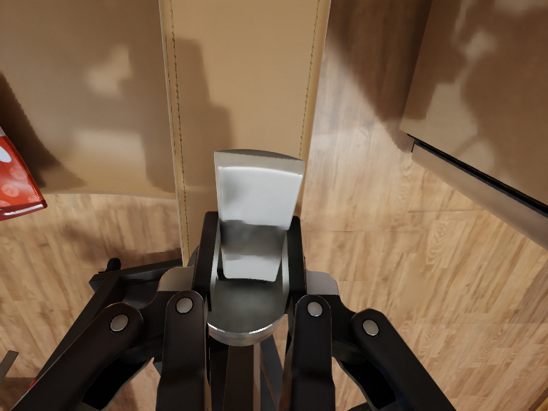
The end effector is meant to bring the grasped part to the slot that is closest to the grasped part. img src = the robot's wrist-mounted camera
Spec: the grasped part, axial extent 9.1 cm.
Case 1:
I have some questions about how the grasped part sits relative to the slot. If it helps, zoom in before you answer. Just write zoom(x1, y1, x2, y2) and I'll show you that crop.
zoom(120, 110, 350, 340)
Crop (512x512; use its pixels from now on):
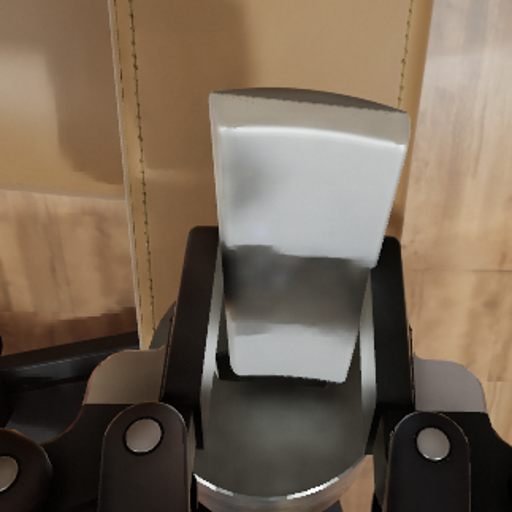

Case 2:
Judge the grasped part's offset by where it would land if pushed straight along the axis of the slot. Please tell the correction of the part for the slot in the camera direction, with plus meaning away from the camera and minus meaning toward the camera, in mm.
+3.9 mm

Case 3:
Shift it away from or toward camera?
Away

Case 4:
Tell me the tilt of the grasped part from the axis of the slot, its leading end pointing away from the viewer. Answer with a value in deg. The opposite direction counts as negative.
-4

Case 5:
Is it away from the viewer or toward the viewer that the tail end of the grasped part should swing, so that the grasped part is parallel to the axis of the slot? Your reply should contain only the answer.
toward
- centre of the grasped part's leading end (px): (289, 365)
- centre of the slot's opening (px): (273, 363)
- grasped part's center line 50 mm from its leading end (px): (298, 259)
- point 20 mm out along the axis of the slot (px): (274, 334)
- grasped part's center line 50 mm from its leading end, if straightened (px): (296, 274)
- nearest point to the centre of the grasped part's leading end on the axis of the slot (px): (273, 351)
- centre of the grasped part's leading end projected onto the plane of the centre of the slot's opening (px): (288, 377)
